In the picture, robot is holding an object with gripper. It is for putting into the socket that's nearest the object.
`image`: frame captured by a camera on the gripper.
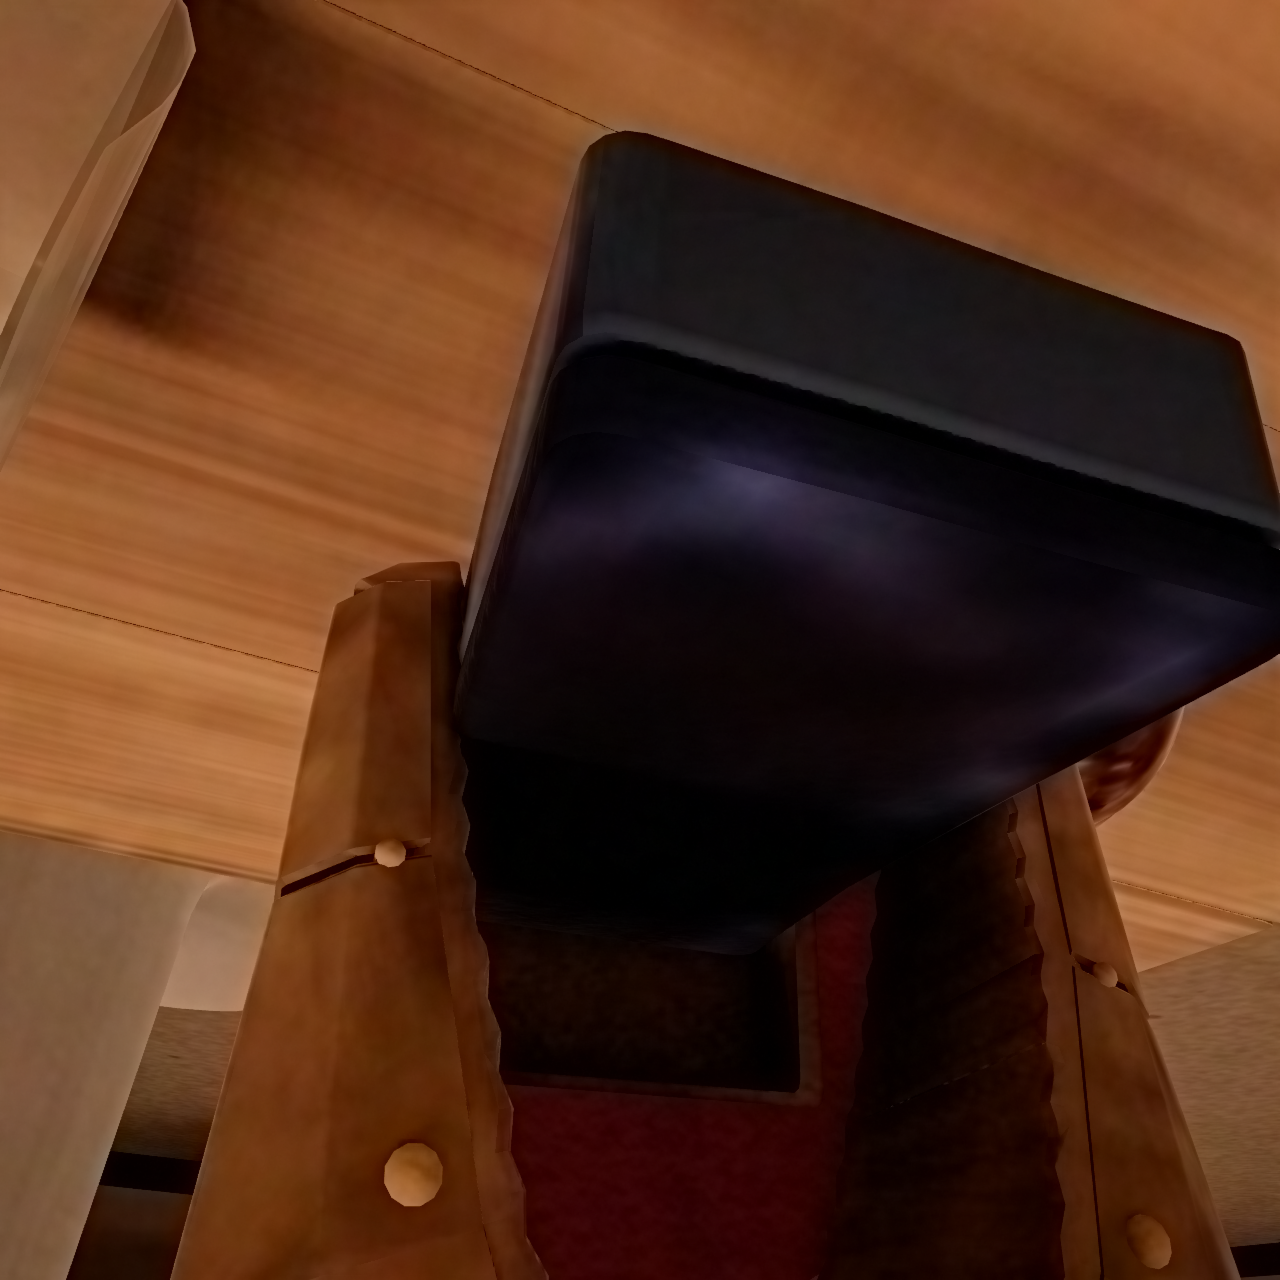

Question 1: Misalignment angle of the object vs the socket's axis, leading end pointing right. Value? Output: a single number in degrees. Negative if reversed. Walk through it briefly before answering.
Leading end at (588,849)
50 mm back along its center line: (677,740)
If it were straight, that would be at (630,701)
The difference has a component of 57.7 px right
At about 7.64 px/mm, that's 57.7 / 7.64 = 7.6 mm
Its rear end leans asin(7.6 / 50) = 9° that way, so its leading end points left
Answer: -9

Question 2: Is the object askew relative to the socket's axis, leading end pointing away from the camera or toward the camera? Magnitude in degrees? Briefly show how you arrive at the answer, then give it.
Leading end at (588,849)
50 mm back along its center line: (677,740)
If it were straight, that would be at (630,701)
The difference has a component of 19.1 px toward the camera
At about 6.59 px/mm, that's 19.1 / 6.59 = 2.9 mm
Its rear end leans asin(2.9 / 50) = 3° that way, so its leading end points away from the camera
Answer: 3° away

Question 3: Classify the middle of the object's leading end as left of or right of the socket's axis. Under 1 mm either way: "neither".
left

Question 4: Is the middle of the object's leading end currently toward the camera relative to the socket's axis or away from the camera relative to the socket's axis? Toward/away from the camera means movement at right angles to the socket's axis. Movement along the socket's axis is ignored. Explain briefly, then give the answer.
Leading end at (588,849), socket at (613,972)
Gap along the axis ≈ 7.4 mm
Pushed straight in, it lands at (583,866)
Its miss has a component of 89.4 px away from the camera
Scale that way ≈ 5.7 px/mm
Offset = 89.4 / 5.7 = 15.7 mm
Answer: away
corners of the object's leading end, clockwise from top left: (433,741), (747,793), (743,958), (405,913)
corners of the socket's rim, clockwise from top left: (437,858), (793,892), (800,1093), (406,1062)
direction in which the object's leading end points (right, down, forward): [-0.27, 0.44, 0.86]
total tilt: 9°
